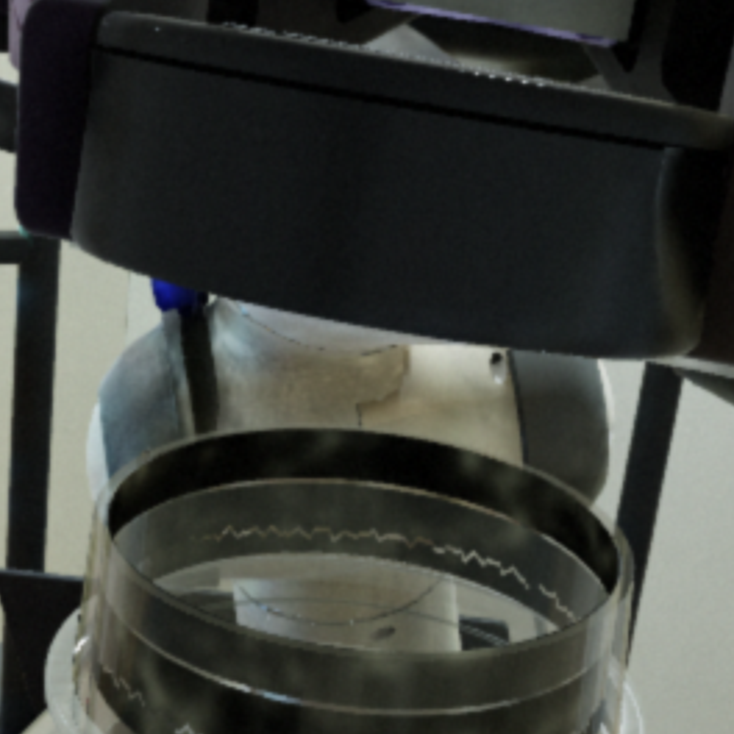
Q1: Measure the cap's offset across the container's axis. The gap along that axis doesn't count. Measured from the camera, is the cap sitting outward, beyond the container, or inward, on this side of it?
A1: Outward
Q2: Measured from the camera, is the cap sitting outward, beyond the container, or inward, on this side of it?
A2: Outward
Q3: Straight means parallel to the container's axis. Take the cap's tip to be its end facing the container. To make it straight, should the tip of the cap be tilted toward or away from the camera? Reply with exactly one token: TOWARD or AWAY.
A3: AWAY
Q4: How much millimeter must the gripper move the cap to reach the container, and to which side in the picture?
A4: 0.7 mm to the right
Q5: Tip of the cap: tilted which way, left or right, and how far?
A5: 4° to the left
